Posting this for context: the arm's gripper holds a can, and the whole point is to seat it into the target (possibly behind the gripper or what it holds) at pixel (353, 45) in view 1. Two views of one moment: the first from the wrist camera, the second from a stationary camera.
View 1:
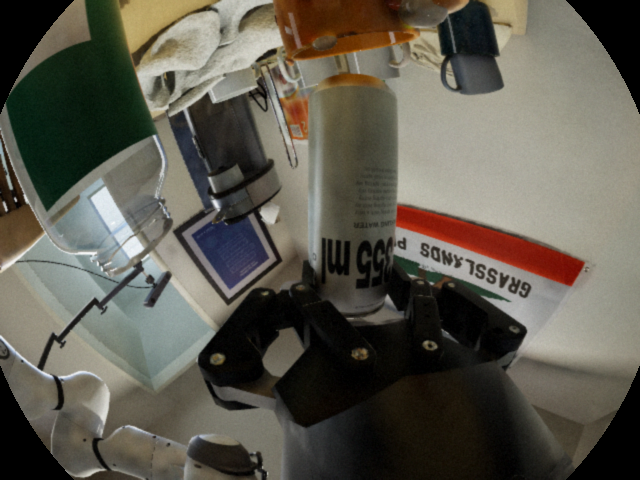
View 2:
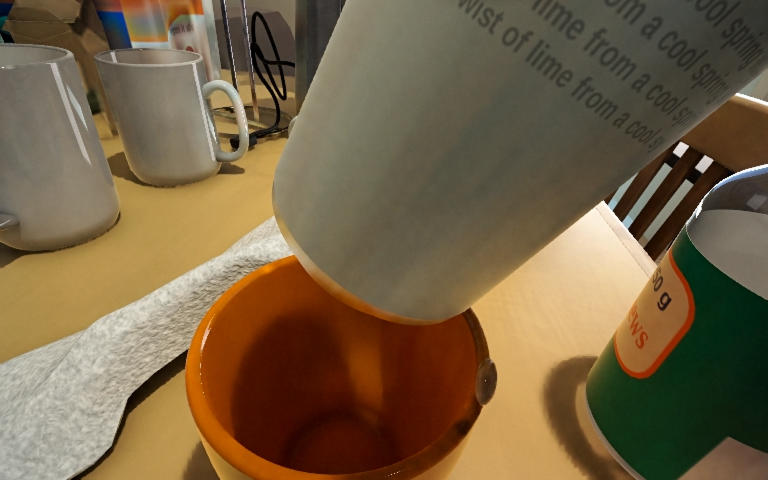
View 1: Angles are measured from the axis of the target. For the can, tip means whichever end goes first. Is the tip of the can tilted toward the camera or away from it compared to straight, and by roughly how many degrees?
Away from the camera, 25°

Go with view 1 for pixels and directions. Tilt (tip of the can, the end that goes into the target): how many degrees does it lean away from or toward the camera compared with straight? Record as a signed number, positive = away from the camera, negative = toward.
25°

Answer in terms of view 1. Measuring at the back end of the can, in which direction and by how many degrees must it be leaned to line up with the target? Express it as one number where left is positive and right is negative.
-10°

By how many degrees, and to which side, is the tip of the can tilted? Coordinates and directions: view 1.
10° to the right

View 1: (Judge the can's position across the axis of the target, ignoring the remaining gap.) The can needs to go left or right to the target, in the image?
Right
